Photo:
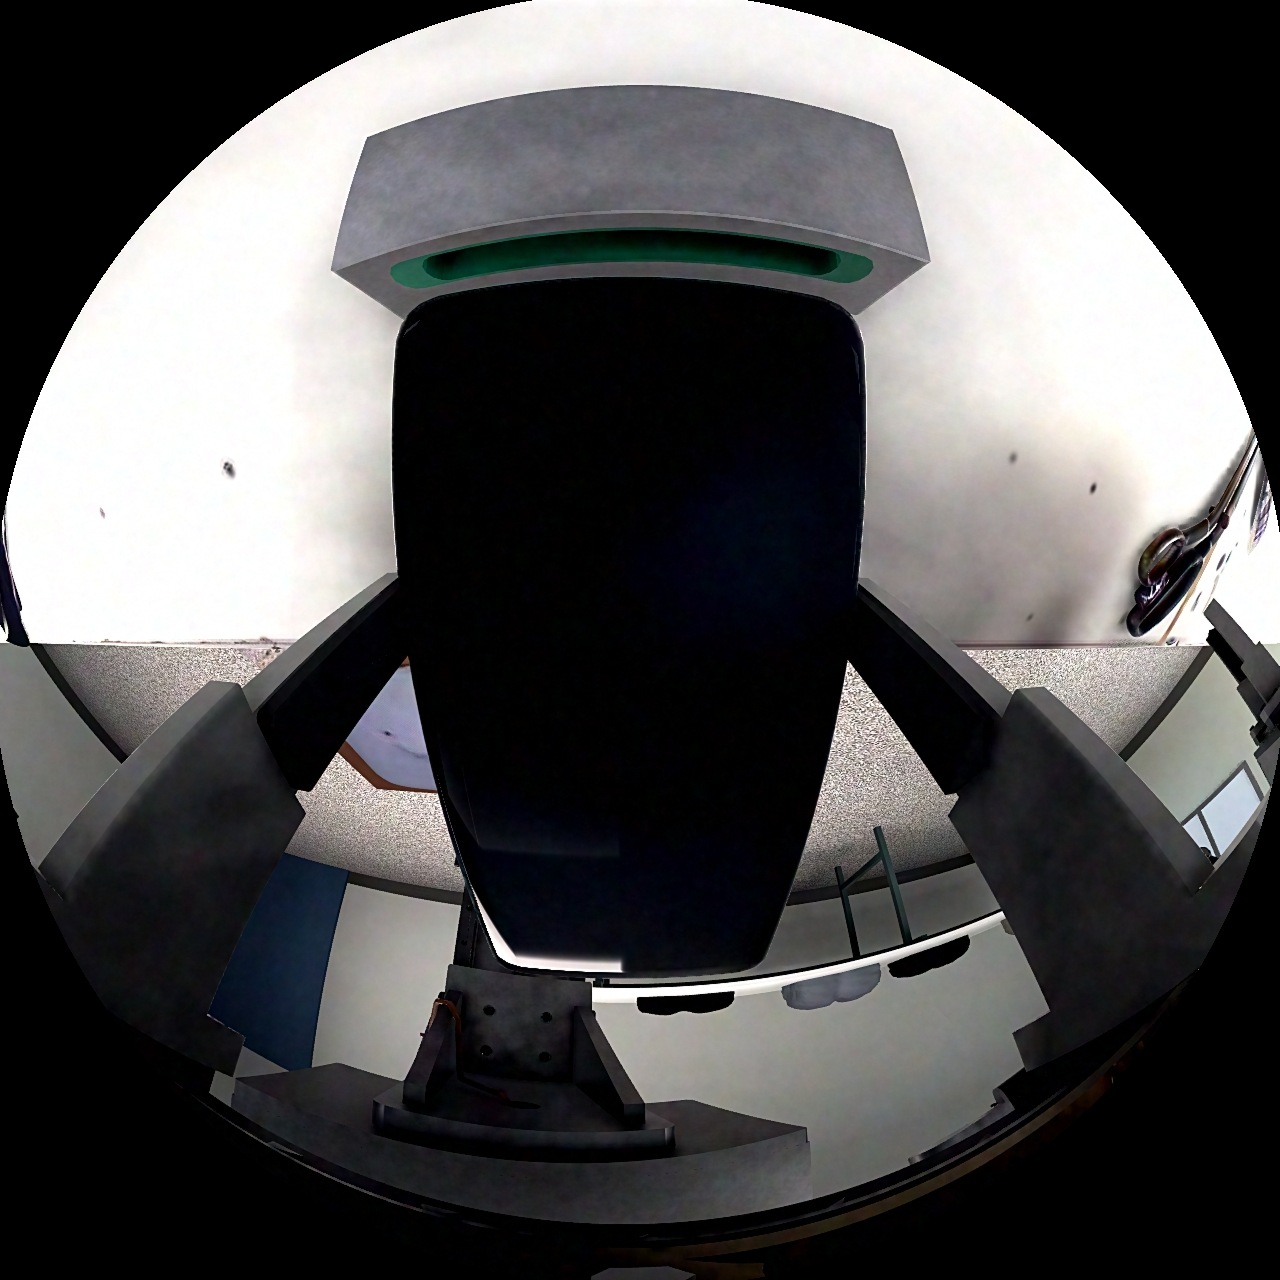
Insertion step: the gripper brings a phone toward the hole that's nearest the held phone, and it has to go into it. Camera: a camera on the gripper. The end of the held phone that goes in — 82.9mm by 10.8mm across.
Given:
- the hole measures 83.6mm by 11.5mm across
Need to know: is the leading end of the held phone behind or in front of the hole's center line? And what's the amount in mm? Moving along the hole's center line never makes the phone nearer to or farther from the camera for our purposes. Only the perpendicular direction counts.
8 mm in front

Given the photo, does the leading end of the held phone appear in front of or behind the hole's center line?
in front

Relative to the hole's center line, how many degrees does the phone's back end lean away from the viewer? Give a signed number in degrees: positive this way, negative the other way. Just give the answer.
1

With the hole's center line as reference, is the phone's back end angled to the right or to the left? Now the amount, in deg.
1° left

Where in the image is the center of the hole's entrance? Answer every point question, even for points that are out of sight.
(631, 245)

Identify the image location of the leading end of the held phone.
(630, 280)

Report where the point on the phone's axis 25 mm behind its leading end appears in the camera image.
(628, 413)

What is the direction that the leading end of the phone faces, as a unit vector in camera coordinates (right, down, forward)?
[0.01, -0.95, -0.31]

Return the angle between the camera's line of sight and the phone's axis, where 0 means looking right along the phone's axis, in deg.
62

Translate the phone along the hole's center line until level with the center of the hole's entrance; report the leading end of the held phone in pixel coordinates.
(629, 224)
